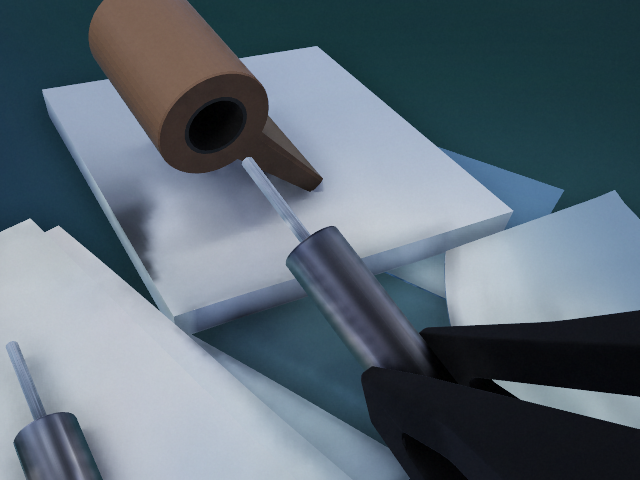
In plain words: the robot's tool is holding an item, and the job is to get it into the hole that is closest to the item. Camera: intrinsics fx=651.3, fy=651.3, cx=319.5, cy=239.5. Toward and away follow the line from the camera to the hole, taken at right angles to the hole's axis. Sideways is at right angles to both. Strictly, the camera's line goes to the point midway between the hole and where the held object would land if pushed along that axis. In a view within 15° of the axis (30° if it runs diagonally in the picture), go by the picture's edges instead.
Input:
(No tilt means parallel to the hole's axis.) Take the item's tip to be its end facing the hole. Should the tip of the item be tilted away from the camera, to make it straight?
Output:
Yes
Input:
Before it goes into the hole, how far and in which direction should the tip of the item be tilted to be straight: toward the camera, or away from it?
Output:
14° away from the camera
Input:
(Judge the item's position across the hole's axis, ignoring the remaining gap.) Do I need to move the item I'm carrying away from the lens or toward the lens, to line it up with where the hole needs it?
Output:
I need to move it away from the lens.
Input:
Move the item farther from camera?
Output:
Yes
